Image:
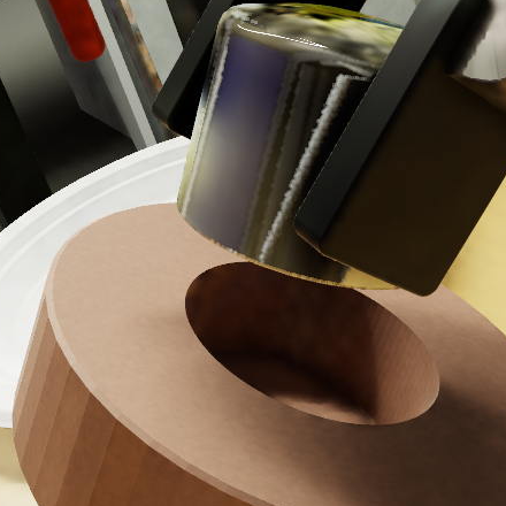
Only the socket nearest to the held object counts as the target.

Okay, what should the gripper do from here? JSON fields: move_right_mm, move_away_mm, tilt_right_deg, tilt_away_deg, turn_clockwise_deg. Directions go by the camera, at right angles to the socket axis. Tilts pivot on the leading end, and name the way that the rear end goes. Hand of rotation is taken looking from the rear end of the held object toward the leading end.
{"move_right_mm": 7.0, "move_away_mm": 9.9, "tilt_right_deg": 6, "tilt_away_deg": -6, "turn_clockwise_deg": 0}
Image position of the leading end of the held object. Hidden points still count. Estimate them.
(304, 232)
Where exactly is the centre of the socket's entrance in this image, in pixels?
(313, 334)
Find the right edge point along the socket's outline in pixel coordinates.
(439, 386)
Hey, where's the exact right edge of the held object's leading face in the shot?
(433, 270)
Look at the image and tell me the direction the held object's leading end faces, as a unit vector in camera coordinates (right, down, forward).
[-0.23, 0.94, 0.25]
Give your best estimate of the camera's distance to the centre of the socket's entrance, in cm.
16.6 cm
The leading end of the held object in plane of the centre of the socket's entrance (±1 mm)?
no
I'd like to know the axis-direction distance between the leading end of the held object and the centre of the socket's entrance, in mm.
21
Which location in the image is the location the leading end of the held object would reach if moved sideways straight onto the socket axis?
(356, 225)
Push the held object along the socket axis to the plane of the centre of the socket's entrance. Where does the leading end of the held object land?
(260, 347)
